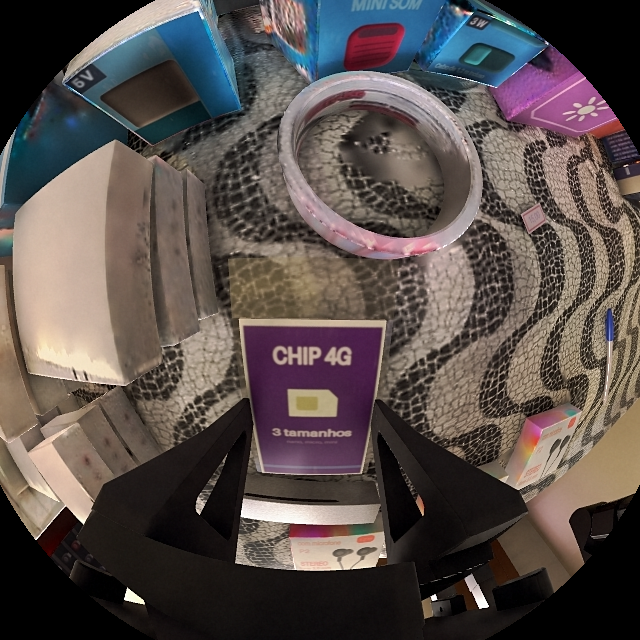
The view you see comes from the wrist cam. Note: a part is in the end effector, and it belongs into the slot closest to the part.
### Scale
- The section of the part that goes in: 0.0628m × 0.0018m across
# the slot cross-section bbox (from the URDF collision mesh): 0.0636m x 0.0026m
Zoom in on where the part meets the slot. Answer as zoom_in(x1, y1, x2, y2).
zoom_in(190, 240, 530, 580)
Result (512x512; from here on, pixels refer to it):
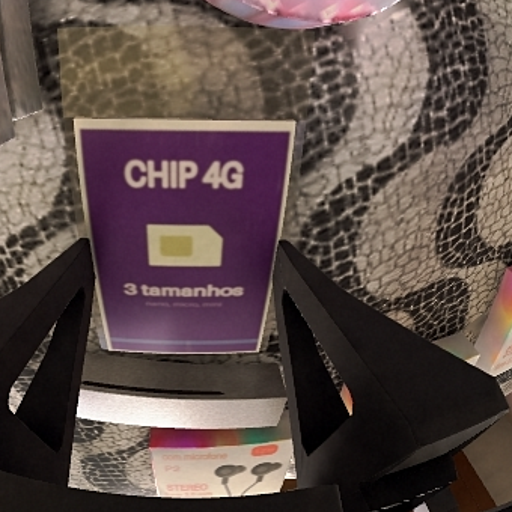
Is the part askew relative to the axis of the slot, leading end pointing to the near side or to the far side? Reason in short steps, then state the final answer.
If it were straight, the part would be seen about 45° from end-on
It's seen about 37° from end-on
Its back end leans 45 - 37 = 8° to the near side, so its leading end points to the far side
Final answer: far side
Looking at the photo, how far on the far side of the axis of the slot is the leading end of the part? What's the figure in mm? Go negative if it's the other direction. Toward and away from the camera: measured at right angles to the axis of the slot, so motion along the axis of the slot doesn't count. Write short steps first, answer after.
Leading end at (183, 351), slot at (151, 390)
Gap along the axis ≈ 30.2 mm
Pushed straight in, it lands at (179, 398)
Its miss has a component of 5.8 px to the near side
Scale that way ≈ 1.7 px/mm
Offset = 5.8 / 1.7 = 3.4 mm
Final answer: -3.4
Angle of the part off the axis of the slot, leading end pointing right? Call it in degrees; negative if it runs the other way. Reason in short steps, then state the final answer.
Leading end at (183, 351)
50 mm back along its center line: (183, 252)
If it were straight, that would be at (193, 240)
The difference has a component of 9.6 px left
At about 3.28 px/mm, that's 9.6 / 3.28 = 2.9 mm
Its back end leans asin(2.9 / 50) = 3° that way, so its leading end points right
Final answer: 3
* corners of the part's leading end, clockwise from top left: (105, 346), (261, 347), (262, 351), (105, 349)
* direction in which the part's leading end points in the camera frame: [-0.02, 0.95, 0.31]
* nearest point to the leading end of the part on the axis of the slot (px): (152, 344)
